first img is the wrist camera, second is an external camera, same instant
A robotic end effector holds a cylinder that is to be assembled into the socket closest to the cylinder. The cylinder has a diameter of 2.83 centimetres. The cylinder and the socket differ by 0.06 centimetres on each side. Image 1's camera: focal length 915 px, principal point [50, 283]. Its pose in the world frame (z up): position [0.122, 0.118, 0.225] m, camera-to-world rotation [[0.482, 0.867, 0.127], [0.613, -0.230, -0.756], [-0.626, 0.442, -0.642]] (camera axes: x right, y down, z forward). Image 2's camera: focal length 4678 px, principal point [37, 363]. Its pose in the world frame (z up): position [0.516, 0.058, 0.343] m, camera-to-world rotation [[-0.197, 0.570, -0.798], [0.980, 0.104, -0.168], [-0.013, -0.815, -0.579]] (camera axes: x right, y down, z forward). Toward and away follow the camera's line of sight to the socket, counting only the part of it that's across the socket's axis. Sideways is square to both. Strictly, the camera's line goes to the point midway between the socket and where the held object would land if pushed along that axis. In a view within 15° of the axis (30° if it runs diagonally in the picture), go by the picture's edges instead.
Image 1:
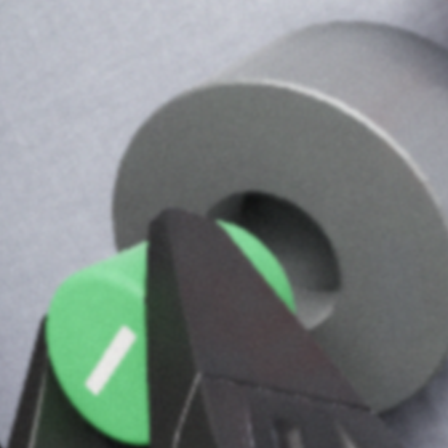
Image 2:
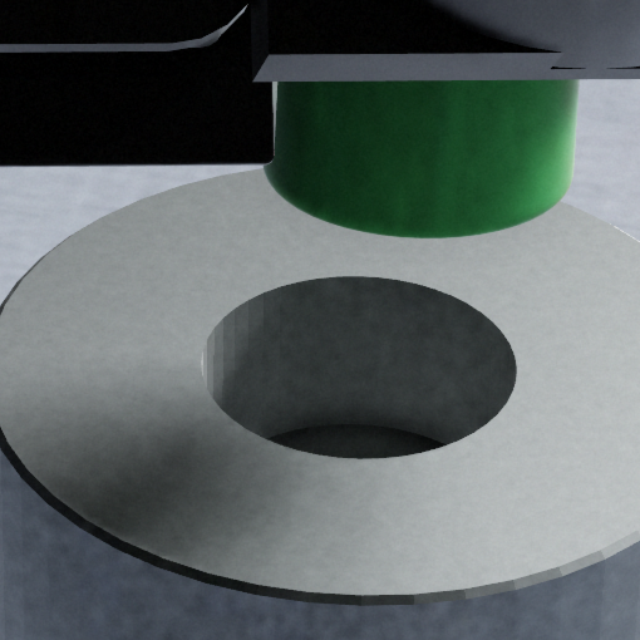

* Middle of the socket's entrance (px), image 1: [264, 264]
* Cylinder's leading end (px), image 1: [224, 298]
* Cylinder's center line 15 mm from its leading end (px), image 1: [169, 328]
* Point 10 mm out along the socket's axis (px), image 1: [238, 288]
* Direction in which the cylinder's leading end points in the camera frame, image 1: [0.70, -0.31, 0.65]
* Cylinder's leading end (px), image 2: [416, 178]
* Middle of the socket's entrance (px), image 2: [358, 365]
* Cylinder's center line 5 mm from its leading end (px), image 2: [419, 128]
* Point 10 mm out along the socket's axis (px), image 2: [361, 277]
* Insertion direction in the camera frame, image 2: [0.01, 0.81, 0.58]
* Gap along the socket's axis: 20.2 mm
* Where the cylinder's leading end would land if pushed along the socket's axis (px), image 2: [409, 358]
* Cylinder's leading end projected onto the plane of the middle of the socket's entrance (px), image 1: [279, 249]
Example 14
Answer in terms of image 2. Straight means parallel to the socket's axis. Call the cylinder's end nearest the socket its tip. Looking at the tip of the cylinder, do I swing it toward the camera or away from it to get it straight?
Away
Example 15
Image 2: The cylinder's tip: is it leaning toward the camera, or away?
toward
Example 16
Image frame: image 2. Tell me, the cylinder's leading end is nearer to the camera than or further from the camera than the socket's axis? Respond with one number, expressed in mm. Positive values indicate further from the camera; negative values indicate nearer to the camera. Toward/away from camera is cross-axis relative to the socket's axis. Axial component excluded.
1.4
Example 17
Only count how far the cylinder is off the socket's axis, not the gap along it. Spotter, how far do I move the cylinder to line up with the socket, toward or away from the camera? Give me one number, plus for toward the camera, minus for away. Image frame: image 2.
+1.4 mm
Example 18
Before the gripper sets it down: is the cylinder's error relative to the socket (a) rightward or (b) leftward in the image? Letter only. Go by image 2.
a
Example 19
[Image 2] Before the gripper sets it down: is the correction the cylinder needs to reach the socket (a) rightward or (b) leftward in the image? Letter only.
b
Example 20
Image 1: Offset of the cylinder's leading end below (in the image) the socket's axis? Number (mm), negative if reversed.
-0.3
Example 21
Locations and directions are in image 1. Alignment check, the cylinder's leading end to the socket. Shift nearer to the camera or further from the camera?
Further
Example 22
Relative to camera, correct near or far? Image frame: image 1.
Far
